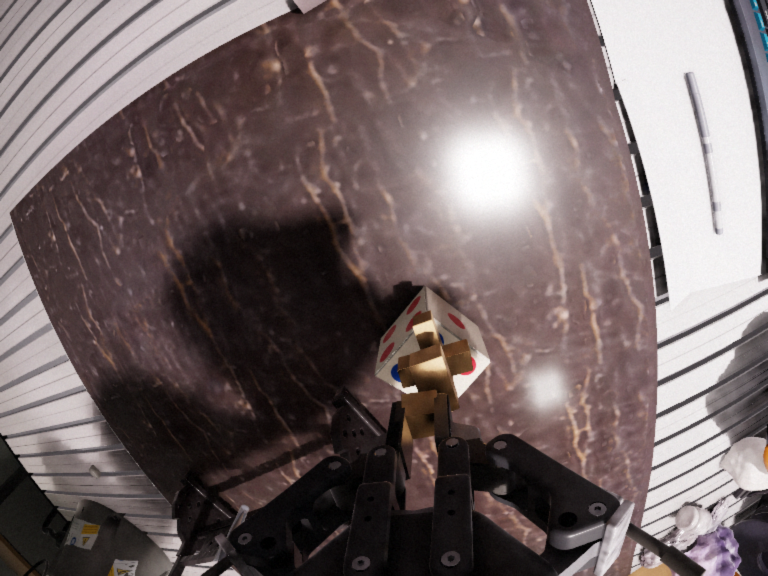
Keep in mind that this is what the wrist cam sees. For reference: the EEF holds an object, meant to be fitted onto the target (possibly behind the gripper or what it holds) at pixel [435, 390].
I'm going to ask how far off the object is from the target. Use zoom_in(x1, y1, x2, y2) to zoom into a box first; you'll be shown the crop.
zoom_in(350, 340, 470, 460)
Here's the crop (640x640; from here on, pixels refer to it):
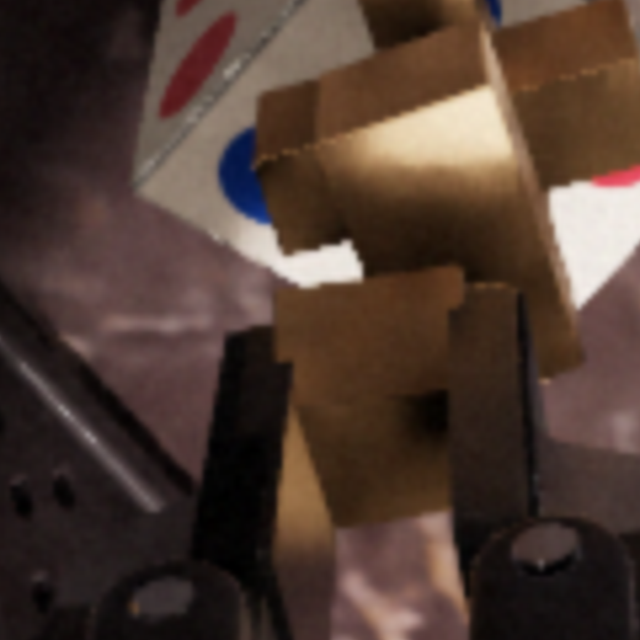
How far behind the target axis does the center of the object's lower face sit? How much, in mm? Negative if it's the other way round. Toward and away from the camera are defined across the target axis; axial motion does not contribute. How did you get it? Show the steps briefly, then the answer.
Leading end at [388, 336], target at [455, 266]
Gap along the axis ≈ 5.7 mm
Pushed straight on, it lands at [388, 302]
Its miss has a component of 31.5 px away from the viewer
Scale that way ≈ 8.34 px/mm
Offset = 31.5 / 8.34 = 3.8 mm
=> +3.8
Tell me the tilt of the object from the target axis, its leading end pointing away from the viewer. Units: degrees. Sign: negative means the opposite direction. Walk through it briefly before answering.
If it were straight, the object would be seen about 36° from end-on
It's seen about 51° from end-on
Its rear end leans 51 - 36 = 15° away from the viewer, so its leading end points toward the viewer
=> -15
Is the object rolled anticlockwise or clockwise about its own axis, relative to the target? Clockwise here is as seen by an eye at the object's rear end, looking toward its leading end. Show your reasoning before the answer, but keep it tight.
Across its leading end, its midline runs from [300, 352] to [478, 319]
Matched to the target, that would run from [301, 356] to [477, 315]
So it's rolled about 4° clockwise
=> clockwise
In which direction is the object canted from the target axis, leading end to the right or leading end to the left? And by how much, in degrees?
1 degree left
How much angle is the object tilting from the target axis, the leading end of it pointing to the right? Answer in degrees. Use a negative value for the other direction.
-1
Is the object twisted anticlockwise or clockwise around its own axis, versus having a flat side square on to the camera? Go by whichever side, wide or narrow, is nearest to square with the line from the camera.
anticlockwise
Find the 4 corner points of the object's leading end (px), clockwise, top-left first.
[272, 288], [457, 253], [498, 381], [325, 412]
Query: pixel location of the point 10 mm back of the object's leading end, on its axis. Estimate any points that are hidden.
[393, 418]
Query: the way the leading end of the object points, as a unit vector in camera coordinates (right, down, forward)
[0.03, -0.55, 0.83]
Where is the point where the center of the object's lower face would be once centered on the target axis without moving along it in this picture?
[458, 300]
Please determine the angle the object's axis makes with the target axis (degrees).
15
